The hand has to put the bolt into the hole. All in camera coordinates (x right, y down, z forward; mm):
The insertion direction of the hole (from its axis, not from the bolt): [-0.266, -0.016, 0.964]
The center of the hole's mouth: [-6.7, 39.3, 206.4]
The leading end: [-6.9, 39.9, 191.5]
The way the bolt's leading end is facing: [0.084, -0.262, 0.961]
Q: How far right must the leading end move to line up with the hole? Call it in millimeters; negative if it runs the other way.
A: 4
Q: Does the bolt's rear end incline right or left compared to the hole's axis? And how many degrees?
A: 20° left
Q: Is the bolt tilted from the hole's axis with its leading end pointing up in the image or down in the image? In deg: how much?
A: 14° up
